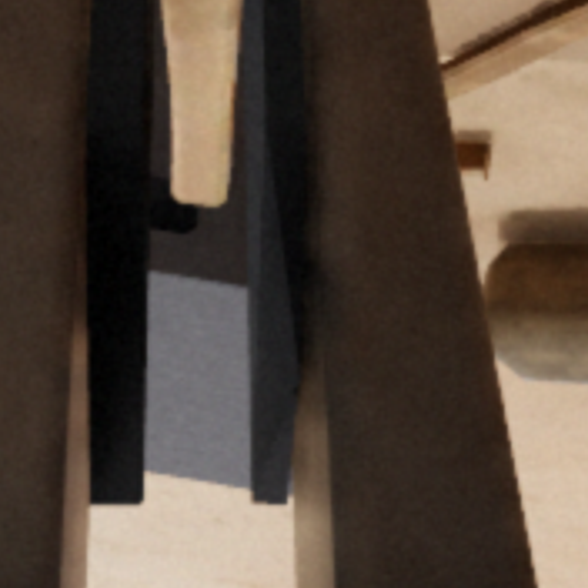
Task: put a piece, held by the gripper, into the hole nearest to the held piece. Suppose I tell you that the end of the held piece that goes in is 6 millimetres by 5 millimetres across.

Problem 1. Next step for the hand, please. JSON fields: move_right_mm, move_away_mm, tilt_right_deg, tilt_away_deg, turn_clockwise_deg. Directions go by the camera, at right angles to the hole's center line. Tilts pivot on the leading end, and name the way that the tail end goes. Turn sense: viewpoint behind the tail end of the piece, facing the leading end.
{"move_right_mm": -3.3, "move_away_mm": 7.6, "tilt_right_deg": -1, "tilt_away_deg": 1, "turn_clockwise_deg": 2}
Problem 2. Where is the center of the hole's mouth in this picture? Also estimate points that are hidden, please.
(166,204)
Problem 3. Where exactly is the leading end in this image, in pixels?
(201,182)
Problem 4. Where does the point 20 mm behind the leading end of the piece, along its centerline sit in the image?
(202,82)
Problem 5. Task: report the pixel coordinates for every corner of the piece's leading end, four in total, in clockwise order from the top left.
(178,156), (232,164), (224,208), (170,200)
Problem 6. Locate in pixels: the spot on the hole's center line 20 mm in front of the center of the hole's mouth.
(163,112)
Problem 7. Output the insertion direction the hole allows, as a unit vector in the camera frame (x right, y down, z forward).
[-0.02, 0.47, 0.88]
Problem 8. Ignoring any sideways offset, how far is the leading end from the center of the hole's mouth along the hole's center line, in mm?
20.7 mm
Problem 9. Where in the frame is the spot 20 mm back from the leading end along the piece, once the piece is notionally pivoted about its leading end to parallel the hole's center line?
(199,79)
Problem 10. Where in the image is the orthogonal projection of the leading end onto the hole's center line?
(162,108)
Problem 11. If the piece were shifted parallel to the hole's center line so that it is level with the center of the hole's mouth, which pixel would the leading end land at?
(202,274)
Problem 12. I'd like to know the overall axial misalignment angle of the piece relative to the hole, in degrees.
1 degree
